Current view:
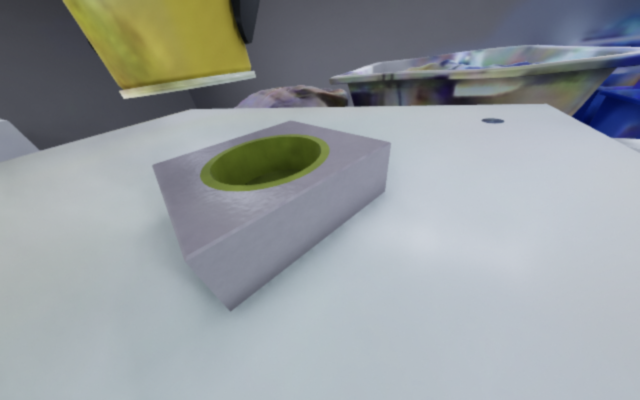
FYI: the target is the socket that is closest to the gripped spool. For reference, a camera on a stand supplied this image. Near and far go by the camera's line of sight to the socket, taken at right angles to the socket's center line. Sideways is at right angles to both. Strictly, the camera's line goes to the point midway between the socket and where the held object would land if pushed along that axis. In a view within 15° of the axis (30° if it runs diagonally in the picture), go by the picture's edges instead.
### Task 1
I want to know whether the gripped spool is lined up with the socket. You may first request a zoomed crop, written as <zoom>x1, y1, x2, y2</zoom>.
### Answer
<zoom>70, 0, 380, 310</zoom>
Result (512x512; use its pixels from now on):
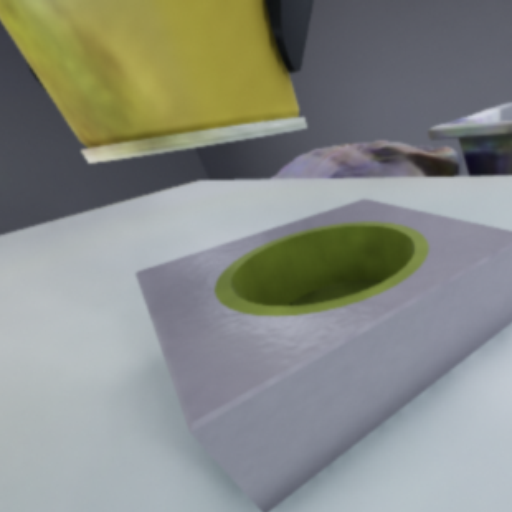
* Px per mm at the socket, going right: 4.3
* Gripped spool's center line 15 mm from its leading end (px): (163, 38)
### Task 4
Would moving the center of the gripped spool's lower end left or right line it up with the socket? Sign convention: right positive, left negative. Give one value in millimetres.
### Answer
14
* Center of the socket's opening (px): (326, 257)
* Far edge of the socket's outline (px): (311, 232)
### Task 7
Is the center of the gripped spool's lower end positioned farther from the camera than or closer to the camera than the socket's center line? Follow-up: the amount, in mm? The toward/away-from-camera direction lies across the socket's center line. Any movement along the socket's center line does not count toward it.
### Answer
Farther, 8 mm
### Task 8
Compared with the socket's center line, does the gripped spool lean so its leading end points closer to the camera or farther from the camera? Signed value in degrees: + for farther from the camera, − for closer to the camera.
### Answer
-1
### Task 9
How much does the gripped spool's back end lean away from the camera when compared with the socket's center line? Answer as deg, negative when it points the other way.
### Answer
1
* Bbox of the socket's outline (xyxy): [231, 225, 415, 305]
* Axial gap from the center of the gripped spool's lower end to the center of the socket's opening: 25 mm
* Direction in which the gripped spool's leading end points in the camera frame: [0.13, 0.80, 0.59]
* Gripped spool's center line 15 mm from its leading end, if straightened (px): (164, 37)
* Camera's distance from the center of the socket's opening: 7.7 cm
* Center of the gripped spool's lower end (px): (210, 143)
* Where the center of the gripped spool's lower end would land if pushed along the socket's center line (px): (261, 261)
